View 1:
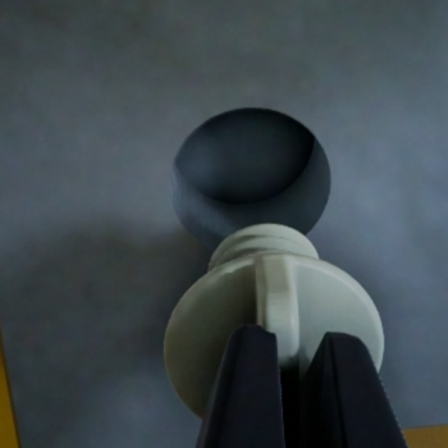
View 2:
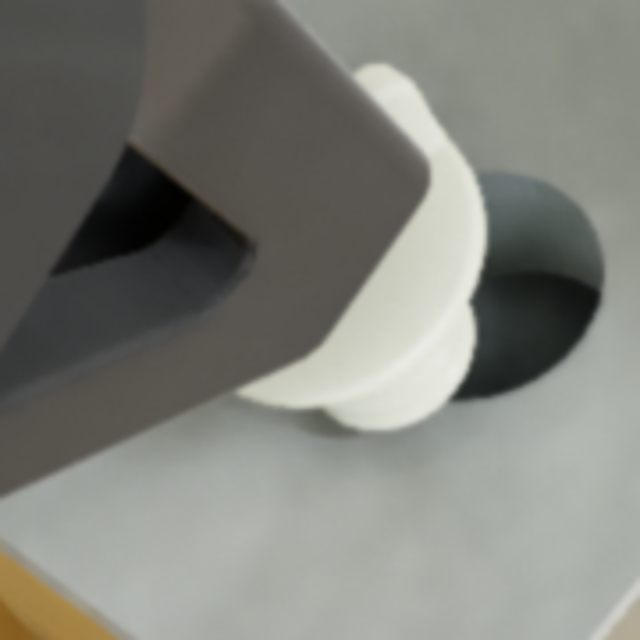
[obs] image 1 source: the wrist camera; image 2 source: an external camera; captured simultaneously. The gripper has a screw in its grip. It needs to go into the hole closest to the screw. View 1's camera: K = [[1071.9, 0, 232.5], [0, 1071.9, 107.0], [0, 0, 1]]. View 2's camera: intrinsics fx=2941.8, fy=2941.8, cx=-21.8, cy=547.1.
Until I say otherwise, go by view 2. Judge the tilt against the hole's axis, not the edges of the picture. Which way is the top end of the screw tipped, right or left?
It's tipped left.
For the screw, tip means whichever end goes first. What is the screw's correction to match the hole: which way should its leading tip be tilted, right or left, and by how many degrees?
Left, 4 degrees
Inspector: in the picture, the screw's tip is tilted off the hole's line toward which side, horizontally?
Right
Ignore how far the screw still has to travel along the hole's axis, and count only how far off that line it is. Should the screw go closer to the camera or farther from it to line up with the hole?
Farther
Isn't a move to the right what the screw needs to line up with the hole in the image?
Yes
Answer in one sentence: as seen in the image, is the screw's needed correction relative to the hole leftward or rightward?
Its needed correction is rightward.
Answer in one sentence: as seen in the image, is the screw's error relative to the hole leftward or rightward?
Its error is leftward.
